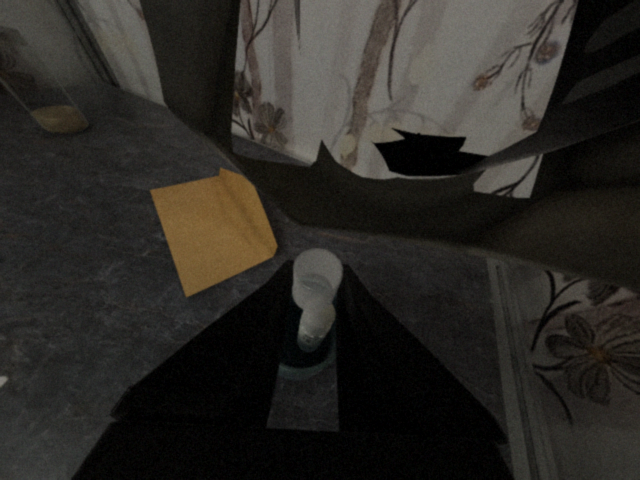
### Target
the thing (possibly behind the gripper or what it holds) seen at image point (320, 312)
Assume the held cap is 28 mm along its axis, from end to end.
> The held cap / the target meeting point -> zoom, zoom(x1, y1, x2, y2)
zoom(260, 240, 360, 340)
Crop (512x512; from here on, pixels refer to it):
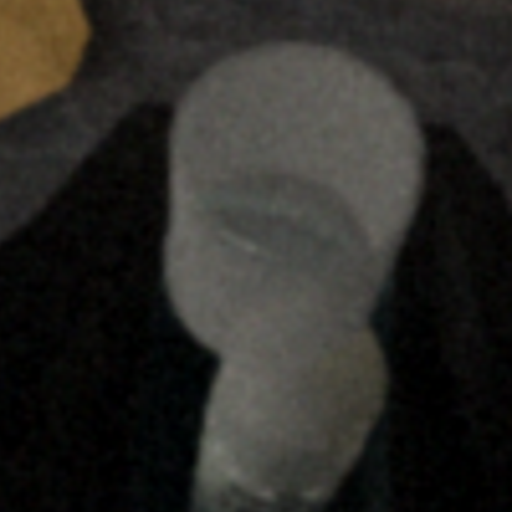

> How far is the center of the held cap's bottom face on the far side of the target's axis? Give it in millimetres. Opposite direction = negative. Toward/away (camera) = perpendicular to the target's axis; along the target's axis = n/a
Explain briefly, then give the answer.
Bottom at [273, 261], target at [307, 371]
Gap along the axis ≈ 24.1 mm
Pushed straight on, it lands at [254, 335]
Its miss has a component of 15.4 px farther from the camera
Scale that way ≈ 7.29 px/mm
Offset = 15.4 / 7.29 = 2.1 mm
Final answer: 2.1

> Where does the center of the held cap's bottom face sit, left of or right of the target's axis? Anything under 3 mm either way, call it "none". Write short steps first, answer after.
Bottom at [273, 261], target at [307, 371]
Gap along the axis ≈ 24.1 mm
Pushed straight on, it lands at [254, 335]
Its miss has a component of 61.4 px left
Scale that way ≈ 7.36 px/mm
Offset = 61.4 / 7.36 = 8.3 mm
Final answer: Left

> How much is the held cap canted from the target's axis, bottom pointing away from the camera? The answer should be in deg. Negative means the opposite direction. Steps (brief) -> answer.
Bottom at [273, 261]
20 mm back along its center line: [292, 181]
If it were straight, that would be at [294, 179]
The difference has a component of 2.4 px closer to the camera
At about 8.63 px/mm, that's 2.4 / 8.63 = 0.3 mm
Its upper end leans asin(0.3 / 20) = 1° that way, so its bottom points farther from the camera
Final answer: 1
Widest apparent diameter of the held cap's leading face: 215 px
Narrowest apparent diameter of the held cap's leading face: 203 px
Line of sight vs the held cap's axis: 24 deg
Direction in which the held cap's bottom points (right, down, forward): [-0.12, 0.62, 0.77]
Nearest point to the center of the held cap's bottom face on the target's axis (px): [335, 301]
